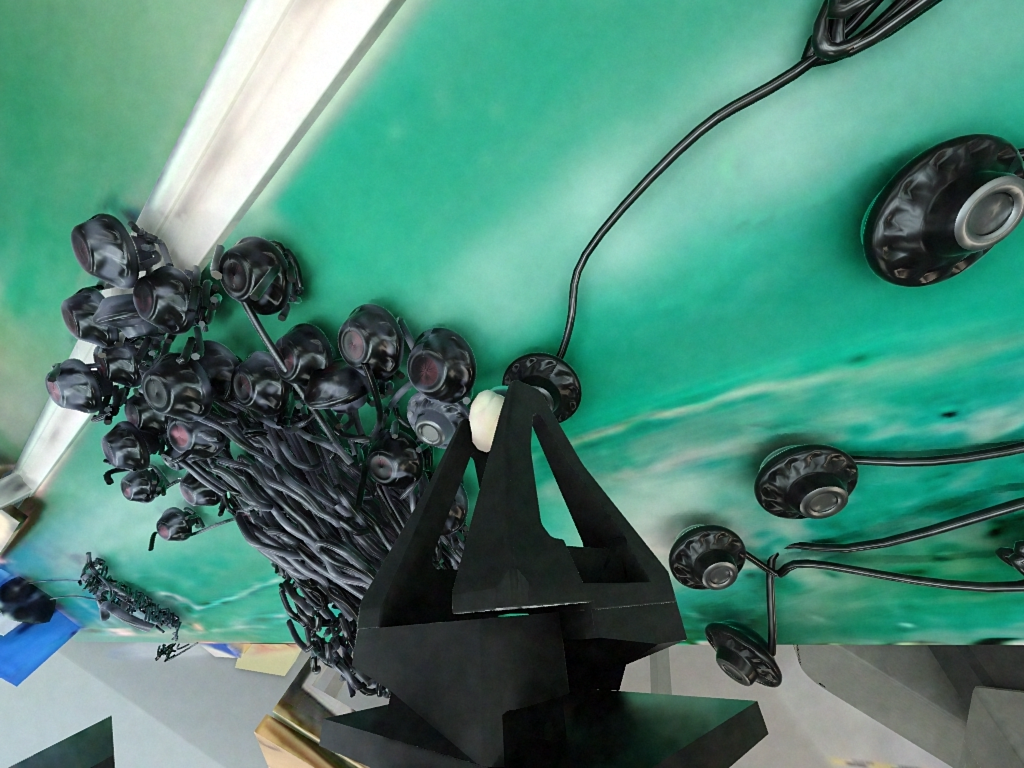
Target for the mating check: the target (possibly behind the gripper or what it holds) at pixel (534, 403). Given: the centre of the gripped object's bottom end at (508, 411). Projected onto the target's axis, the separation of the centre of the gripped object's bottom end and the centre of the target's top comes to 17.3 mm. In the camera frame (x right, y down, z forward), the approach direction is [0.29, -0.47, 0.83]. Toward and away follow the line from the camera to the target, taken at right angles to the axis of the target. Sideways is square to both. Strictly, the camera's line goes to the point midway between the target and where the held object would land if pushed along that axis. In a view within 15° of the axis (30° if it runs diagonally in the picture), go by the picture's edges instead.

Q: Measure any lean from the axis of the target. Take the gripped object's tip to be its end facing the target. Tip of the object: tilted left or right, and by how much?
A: Right by 9°
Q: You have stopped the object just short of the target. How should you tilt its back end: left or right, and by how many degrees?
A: Right, 9°
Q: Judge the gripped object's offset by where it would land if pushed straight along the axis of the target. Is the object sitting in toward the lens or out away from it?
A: in
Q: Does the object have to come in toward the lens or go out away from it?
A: out
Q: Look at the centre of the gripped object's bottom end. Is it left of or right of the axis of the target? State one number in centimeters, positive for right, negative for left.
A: -0.86
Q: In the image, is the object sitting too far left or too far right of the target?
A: Left
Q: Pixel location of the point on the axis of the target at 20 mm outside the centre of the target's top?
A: (523, 427)
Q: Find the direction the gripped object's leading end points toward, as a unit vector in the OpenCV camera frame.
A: [0.44, -0.41, 0.80]
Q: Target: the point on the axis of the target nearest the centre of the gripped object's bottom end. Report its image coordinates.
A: (525, 423)
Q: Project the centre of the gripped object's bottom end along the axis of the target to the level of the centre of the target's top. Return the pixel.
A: (519, 392)
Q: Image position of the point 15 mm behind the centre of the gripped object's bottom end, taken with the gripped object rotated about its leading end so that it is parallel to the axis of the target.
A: (497, 432)
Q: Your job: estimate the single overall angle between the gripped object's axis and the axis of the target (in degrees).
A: 9 degrees
